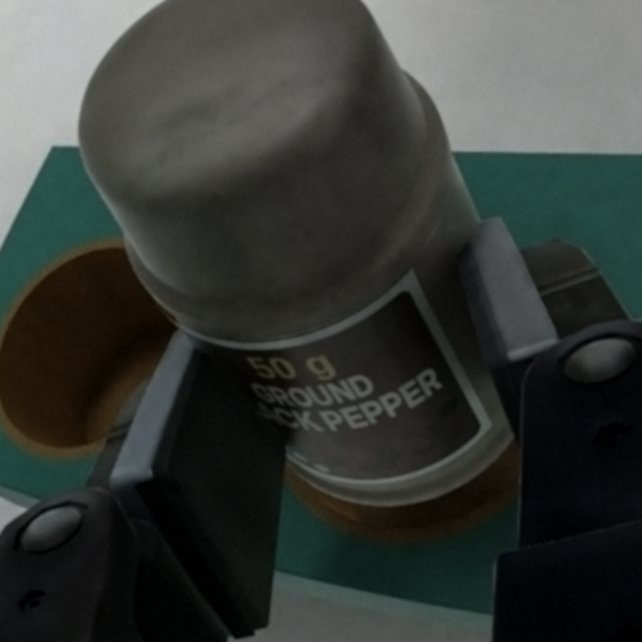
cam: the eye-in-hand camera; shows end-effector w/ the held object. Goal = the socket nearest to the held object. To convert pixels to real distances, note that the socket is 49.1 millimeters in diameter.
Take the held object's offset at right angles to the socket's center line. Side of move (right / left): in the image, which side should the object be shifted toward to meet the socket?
Left
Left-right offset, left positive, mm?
-1.9 mm
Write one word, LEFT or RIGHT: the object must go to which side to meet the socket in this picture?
LEFT
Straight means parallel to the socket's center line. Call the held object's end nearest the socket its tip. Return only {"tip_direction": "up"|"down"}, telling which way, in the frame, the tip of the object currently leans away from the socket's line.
{"tip_direction": "down"}
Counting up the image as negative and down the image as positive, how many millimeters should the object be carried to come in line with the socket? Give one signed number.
-3.3 mm
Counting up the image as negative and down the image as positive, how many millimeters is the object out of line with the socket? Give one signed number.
+3.3 mm
